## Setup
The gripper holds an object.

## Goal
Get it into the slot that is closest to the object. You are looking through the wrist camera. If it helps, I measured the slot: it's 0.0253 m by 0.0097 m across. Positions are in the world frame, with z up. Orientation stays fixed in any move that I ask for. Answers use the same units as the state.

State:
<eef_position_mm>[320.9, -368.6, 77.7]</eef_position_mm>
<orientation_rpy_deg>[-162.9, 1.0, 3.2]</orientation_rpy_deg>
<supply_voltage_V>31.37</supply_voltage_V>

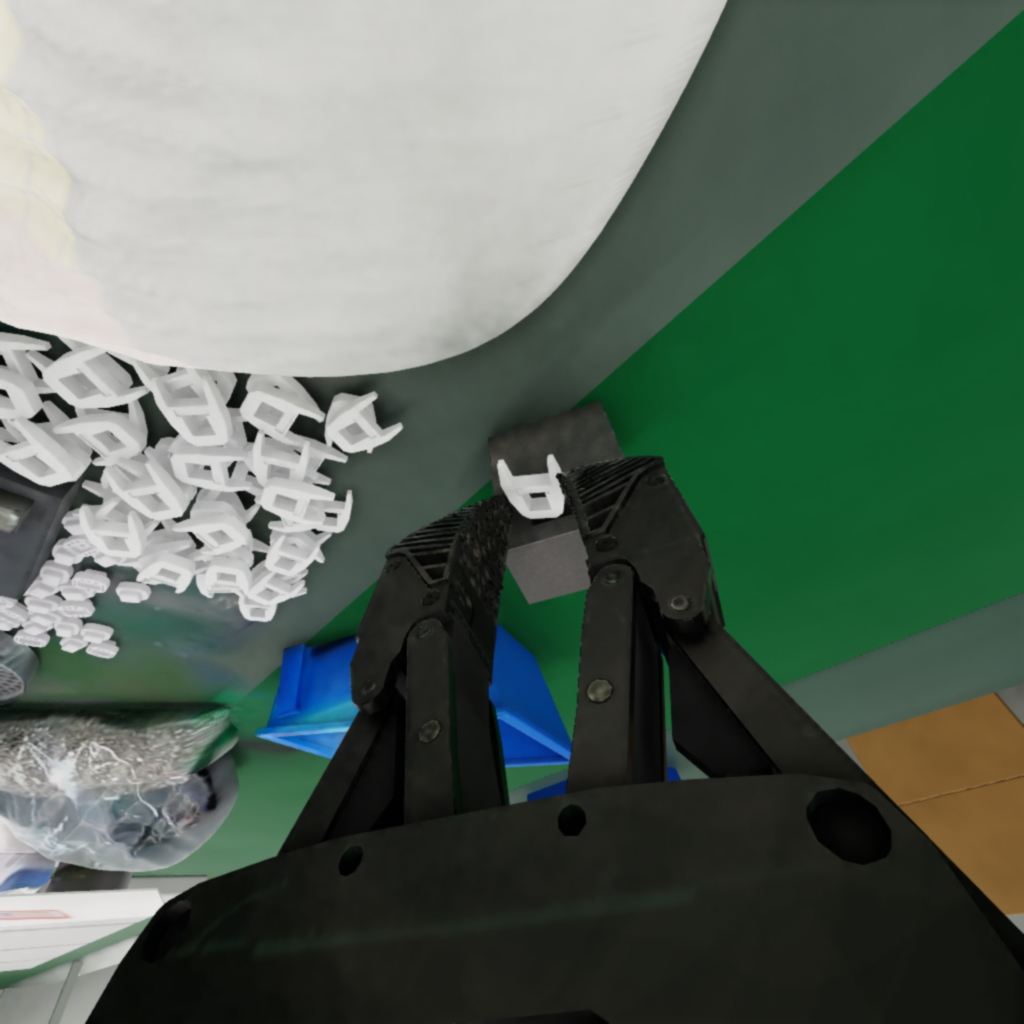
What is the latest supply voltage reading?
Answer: 31.37 V

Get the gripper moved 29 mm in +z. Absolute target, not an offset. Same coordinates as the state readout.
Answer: [320.9, -368.6, 106.7]
